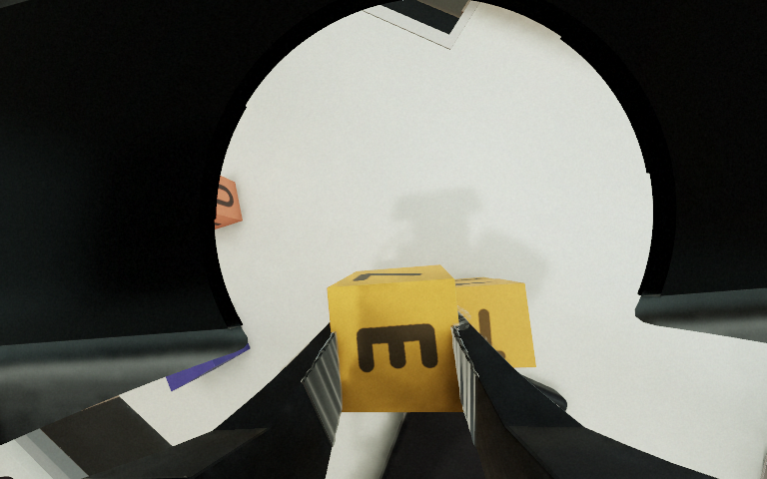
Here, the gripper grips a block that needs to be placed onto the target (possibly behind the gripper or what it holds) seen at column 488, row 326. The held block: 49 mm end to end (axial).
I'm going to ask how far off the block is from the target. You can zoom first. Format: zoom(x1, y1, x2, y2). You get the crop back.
zoom(240, 80, 590, 430)
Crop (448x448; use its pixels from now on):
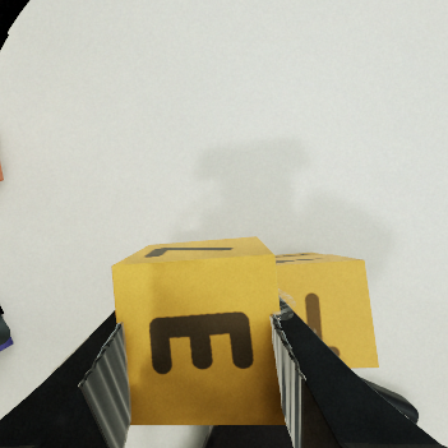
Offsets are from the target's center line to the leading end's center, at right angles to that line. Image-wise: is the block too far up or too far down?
Too far up
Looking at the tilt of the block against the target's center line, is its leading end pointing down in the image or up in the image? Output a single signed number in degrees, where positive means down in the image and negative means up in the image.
-6
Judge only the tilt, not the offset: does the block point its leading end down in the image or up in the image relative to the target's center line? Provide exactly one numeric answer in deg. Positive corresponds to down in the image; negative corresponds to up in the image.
-6
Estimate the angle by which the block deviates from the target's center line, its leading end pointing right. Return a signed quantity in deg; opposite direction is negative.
0
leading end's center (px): (206, 294)
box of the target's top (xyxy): [259, 259, 380, 370]
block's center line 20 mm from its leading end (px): (204, 309)
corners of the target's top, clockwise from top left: (259, 265), (365, 259), (380, 368), (269, 370)
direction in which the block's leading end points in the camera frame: [0.13, 0.00, 0.99]
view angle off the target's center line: 19 degrees
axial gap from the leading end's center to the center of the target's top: 0.0166 m
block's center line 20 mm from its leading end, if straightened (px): (203, 304)
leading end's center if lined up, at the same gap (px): (328, 324)
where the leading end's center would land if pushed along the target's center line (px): (208, 288)
